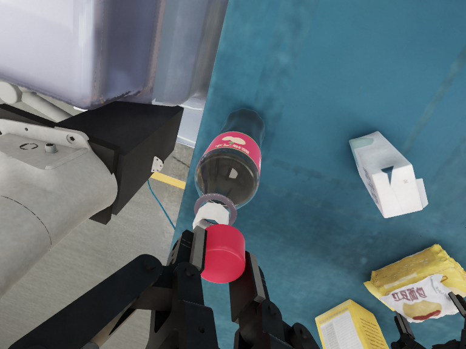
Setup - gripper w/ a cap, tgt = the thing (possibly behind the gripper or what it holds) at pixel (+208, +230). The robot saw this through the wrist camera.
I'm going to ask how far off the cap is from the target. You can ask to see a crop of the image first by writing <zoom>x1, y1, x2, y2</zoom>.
<zoom>170, 160, 300, 290</zoom>
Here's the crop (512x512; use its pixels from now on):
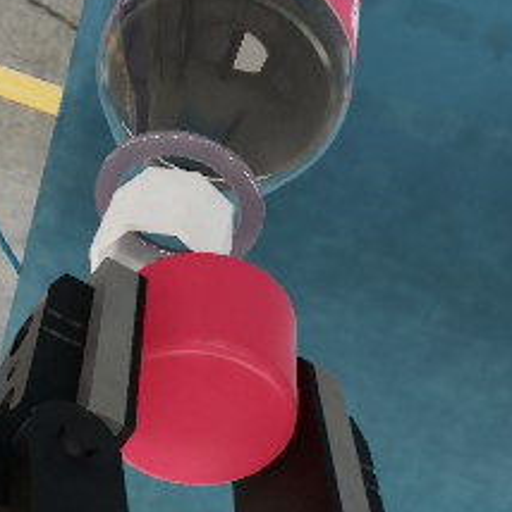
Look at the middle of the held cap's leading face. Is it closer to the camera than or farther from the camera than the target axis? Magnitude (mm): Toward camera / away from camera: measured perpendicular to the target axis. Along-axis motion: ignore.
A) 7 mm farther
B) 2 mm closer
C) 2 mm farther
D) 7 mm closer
D
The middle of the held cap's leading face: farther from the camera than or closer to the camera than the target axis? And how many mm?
closer, 7 mm
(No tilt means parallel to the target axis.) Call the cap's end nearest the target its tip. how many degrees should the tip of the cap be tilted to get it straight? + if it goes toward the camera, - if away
+2°
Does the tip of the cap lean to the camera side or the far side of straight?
It leans to the far side, by 2°.
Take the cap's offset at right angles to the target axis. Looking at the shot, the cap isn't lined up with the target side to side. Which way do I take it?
Left
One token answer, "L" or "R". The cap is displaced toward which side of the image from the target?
R
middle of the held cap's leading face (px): [203, 324]
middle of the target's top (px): [153, 277]
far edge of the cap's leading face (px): [183, 388]
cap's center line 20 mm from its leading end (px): [194, 419]
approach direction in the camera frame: [0.15, -0.47, 0.87]
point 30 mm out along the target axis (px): [109, 404]
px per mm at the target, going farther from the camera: 4.2
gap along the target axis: 15 mm
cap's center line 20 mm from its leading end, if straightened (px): [178, 418]
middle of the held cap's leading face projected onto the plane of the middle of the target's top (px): [219, 265]
